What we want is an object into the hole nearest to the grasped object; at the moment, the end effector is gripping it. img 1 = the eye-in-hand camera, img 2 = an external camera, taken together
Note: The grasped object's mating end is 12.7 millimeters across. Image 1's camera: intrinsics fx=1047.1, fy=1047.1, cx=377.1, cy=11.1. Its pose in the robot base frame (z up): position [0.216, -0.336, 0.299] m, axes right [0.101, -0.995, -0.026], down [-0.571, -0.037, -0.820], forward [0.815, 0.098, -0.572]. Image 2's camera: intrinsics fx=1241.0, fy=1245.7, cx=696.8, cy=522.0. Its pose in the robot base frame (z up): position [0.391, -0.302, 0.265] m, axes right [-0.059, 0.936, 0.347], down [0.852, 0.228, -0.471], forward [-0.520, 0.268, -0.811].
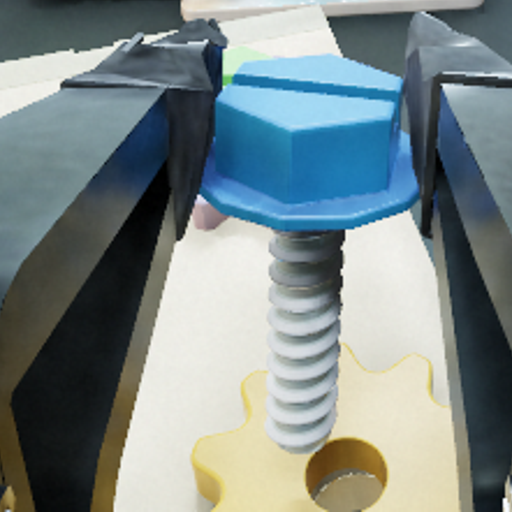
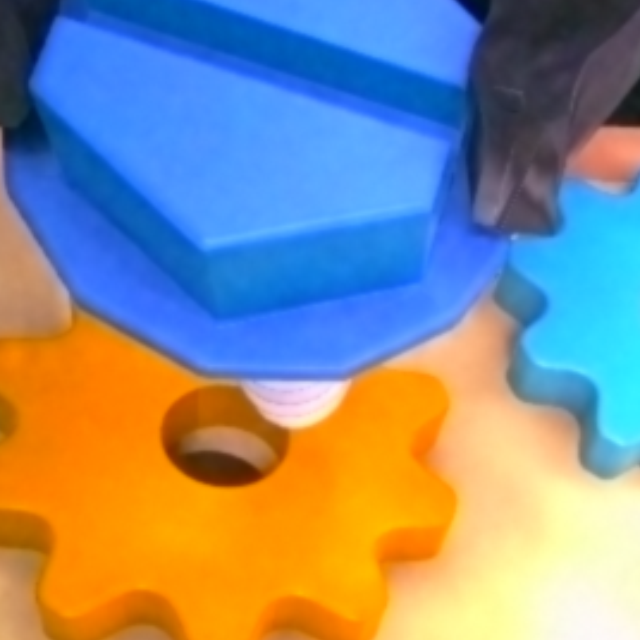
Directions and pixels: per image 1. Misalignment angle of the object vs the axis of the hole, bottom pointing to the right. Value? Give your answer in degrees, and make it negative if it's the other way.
-6
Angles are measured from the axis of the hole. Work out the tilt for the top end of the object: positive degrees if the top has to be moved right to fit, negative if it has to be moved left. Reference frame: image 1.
-6°
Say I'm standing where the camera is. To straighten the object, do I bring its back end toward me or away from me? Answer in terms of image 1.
Toward
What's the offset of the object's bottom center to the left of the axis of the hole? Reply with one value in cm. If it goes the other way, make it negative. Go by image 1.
0.7
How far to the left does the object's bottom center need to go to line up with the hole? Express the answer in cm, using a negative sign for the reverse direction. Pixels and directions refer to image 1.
-0.7
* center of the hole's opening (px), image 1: (346, 475)
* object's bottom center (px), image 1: (300, 430)
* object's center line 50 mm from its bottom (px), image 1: (310, 145)
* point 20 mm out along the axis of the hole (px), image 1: (340, 401)
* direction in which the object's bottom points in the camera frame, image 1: [-0.05, 0.94, 0.33]
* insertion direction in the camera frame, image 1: [0.03, 0.82, 0.57]
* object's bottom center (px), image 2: (297, 381)
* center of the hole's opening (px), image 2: (226, 434)
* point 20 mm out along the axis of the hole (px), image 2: (234, 328)
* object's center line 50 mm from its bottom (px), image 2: (275, 139)
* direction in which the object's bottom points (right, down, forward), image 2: [-0.27, 0.22, 0.94]
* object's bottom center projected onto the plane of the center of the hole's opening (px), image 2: (288, 443)
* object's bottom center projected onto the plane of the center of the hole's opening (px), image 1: (305, 475)
